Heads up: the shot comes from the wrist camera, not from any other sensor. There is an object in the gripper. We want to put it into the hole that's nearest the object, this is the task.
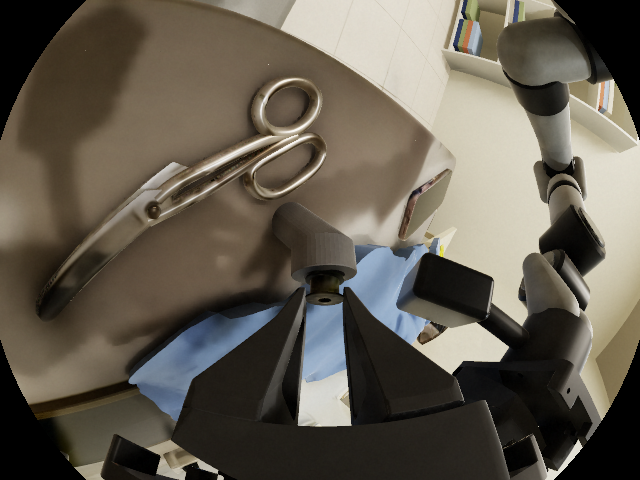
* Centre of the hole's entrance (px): [324, 276]
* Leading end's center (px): [324, 279]
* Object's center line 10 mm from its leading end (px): [324, 297]
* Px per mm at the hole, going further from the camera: 0.5
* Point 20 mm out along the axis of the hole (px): [326, 312]
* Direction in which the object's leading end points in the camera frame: [0.01, -0.84, 0.55]
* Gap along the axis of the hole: 2.5 mm
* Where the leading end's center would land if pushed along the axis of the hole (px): [324, 274]
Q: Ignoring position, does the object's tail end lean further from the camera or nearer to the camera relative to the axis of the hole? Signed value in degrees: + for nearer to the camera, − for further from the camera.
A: 7
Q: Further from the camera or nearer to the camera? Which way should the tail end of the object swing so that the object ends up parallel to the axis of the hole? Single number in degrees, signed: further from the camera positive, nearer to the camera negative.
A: 7
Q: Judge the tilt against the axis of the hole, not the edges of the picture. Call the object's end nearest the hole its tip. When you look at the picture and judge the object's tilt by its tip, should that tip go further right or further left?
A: The tip should go further left.
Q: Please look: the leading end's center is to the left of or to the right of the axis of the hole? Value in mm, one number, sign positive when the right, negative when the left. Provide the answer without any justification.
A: 0.2
